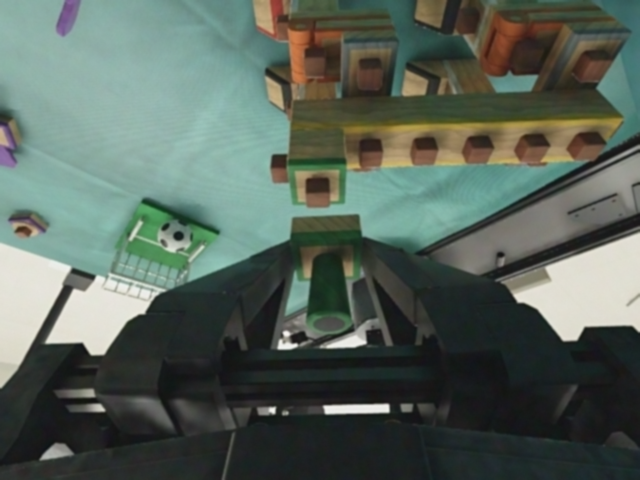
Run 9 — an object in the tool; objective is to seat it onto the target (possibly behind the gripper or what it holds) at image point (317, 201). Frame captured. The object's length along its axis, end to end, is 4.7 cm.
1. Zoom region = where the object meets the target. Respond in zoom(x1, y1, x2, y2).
zoom(220, 170, 420, 370)
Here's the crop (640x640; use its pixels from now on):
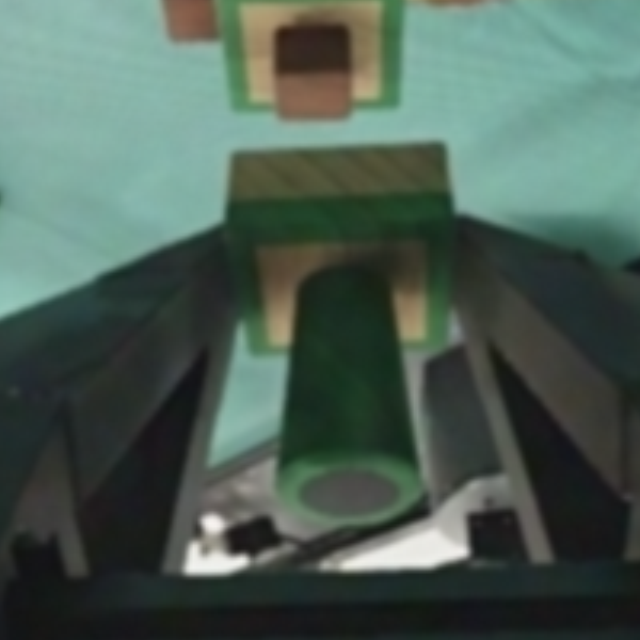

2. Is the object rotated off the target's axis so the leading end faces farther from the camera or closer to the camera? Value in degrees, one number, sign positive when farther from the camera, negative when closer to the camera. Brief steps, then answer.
Leading end at (342, 213)
30 mm back along its center line: (346, 378)
If it were straight, that would be at (347, 387)
The difference has a component of 8.0 px closer to the camera
At about 3.56 px/mm, that's 8.0 / 3.56 = 2.2 mm
Its rear end leans asin(2.2 / 30) = 4° that way, so its leading end points farther from the camera
So: 4

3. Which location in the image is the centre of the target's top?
(313, 100)

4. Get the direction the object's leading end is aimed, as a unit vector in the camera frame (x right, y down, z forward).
[0.00, -0.75, 0.66]

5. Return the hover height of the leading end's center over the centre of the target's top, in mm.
24.3

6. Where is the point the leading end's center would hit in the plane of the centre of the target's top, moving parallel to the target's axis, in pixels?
(339, 98)
